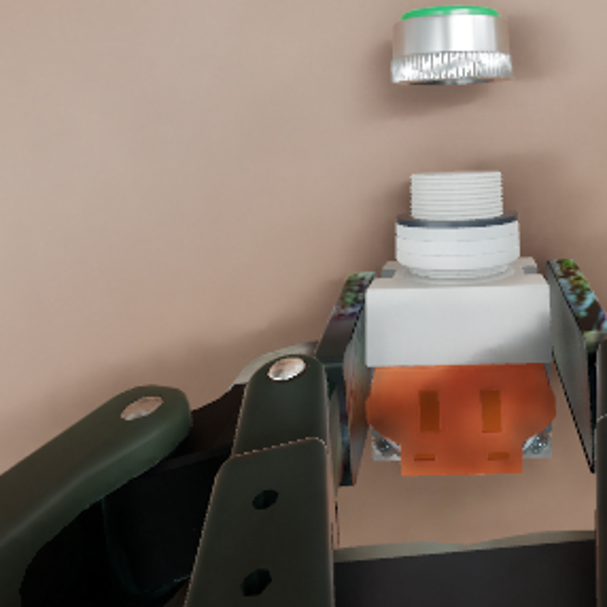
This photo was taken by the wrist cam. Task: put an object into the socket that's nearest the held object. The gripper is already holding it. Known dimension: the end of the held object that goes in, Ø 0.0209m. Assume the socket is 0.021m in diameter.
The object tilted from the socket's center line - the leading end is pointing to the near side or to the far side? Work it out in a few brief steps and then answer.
Leading end at (455, 173)
50 mm back along its center line: (462, 411)
If it were straight, that would be at (465, 403)
The difference has a component of 9.2 px to the near side
At about 2.46 px/mm, that's 9.2 / 2.46 = 3.7 mm
Its back end leans asin(3.7 / 50) = 4° that way, so its leading end points to the far side
Final answer: Far side
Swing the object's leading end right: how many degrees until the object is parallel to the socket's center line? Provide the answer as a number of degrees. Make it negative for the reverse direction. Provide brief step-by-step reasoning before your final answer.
Leading end at (455, 173)
50 mm back along its center line: (462, 411)
If it were straight, that would be at (465, 403)
The difference has a component of 3.4 px left
At about 4.59 px/mm, that's 3.4 / 4.59 = 0.7 mm
Its back end leans asin(0.7 / 50) = 1° that way, so its leading end points right
Final answer: -1
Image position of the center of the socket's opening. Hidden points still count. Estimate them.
(452, 82)
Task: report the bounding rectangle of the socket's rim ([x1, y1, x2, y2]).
[408, 79, 496, 84]
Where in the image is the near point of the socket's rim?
(452, 79)
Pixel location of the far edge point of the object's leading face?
(455, 171)
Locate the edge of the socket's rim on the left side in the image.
(407, 84)
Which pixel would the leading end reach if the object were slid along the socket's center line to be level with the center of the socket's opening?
(452, 81)
